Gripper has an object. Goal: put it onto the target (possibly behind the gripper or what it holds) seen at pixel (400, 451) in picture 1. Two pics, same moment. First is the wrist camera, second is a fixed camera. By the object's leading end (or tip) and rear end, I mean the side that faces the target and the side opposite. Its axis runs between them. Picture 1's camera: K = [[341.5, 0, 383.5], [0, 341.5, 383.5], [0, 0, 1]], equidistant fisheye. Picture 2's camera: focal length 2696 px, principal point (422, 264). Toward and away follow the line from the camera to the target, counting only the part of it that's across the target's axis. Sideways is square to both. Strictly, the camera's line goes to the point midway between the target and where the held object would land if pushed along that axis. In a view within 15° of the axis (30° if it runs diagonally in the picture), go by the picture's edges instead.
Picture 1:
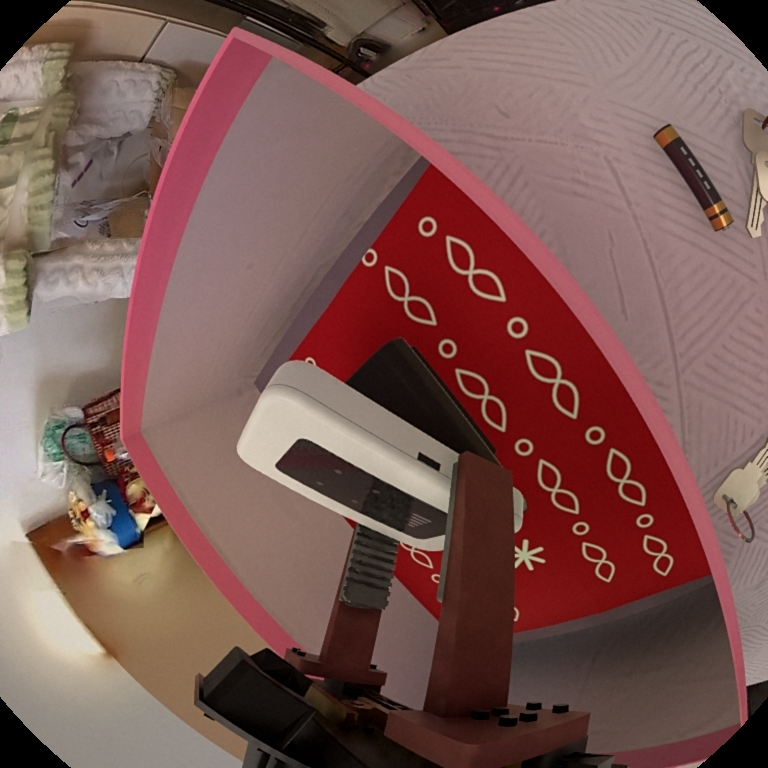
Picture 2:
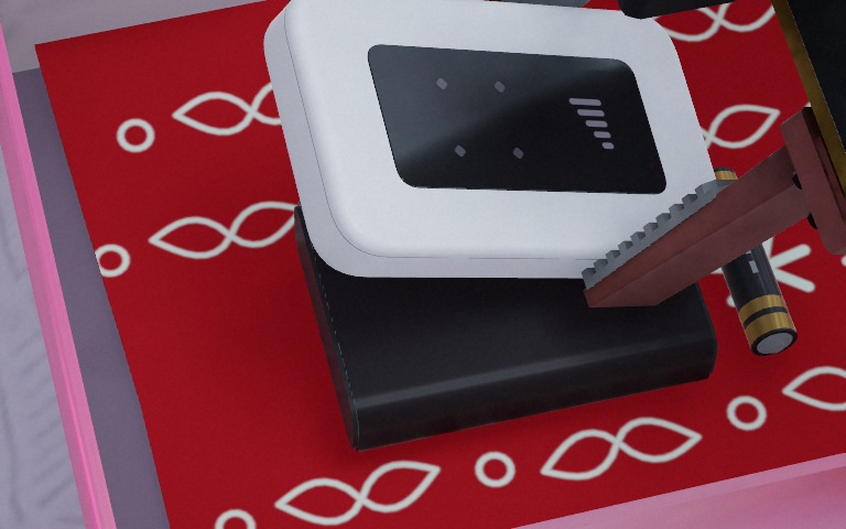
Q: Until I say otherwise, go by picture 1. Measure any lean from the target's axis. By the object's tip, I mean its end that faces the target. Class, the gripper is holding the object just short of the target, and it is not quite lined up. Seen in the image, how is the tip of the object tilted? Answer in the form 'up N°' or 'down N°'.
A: up 25.3°
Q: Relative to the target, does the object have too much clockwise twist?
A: No.
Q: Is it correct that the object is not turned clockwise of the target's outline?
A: Yes
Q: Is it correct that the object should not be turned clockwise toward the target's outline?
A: No
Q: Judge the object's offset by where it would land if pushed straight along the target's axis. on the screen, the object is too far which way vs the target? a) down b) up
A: b
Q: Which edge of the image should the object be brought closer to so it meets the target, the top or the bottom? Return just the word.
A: bottom
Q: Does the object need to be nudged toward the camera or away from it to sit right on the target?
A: Away from it
